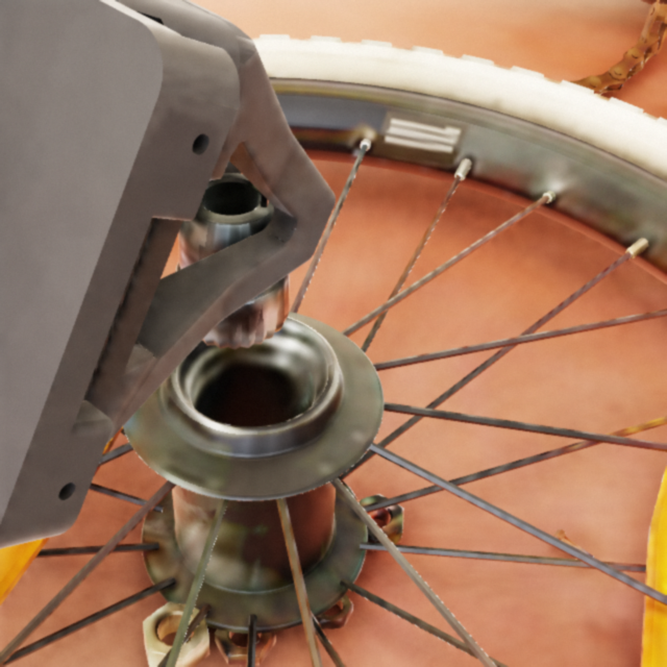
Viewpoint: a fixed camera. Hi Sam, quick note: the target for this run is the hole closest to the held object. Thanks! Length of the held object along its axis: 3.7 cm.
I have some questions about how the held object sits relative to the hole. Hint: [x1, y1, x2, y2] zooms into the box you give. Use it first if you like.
[80, 120, 480, 520]
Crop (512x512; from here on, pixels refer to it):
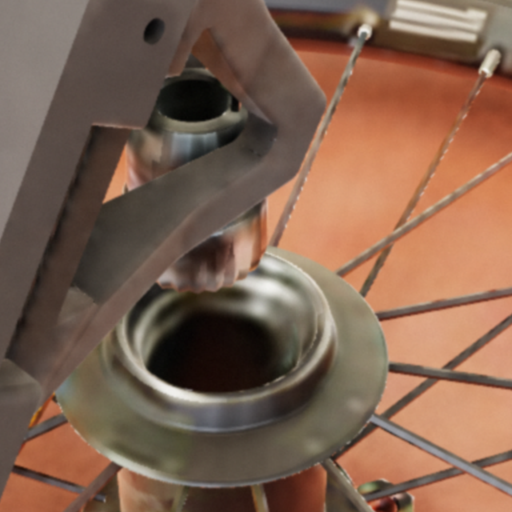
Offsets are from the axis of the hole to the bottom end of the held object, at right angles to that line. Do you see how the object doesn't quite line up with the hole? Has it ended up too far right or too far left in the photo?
It's ended up too far left.
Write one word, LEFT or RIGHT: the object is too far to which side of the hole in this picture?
LEFT
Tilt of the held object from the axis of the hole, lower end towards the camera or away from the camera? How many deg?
1° towards
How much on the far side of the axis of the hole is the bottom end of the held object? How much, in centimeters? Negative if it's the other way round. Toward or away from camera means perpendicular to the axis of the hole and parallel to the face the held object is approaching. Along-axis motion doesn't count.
0.13
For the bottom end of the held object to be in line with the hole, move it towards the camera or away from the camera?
Towards
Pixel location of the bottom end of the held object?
(196, 251)
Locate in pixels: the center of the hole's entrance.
(220, 316)
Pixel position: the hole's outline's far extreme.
(218, 249)
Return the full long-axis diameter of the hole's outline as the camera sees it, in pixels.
199
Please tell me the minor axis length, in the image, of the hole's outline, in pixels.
140
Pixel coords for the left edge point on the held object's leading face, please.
(126, 252)
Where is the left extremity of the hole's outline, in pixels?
(120, 319)
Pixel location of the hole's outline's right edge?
(319, 314)
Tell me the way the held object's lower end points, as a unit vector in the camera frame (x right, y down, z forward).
[-0.04, 0.74, 0.67]
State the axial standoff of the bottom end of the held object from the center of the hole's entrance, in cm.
1.43
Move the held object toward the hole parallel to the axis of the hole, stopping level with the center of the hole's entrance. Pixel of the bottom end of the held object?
(197, 312)
